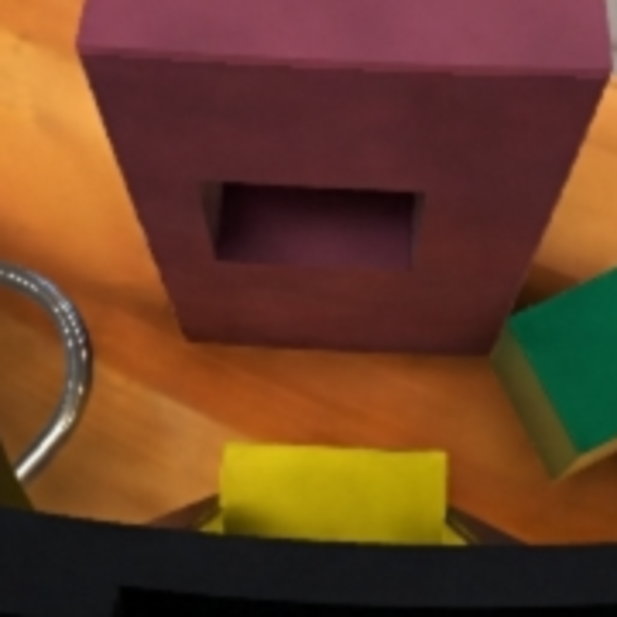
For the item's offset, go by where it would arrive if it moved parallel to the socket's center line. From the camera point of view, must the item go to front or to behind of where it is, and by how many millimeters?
To front, 2 mm

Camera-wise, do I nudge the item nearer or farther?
nearer

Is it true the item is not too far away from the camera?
No

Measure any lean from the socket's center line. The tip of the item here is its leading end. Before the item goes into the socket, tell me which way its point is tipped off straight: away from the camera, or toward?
Toward

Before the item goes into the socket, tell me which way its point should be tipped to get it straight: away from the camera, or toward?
Away

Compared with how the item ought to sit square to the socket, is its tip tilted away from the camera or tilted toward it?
Toward it

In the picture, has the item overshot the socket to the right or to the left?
It has overshot to the right.

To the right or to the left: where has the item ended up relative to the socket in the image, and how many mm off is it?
To the right, 6 mm

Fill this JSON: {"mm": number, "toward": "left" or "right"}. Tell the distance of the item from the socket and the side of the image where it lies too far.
{"mm": 6, "toward": "right"}
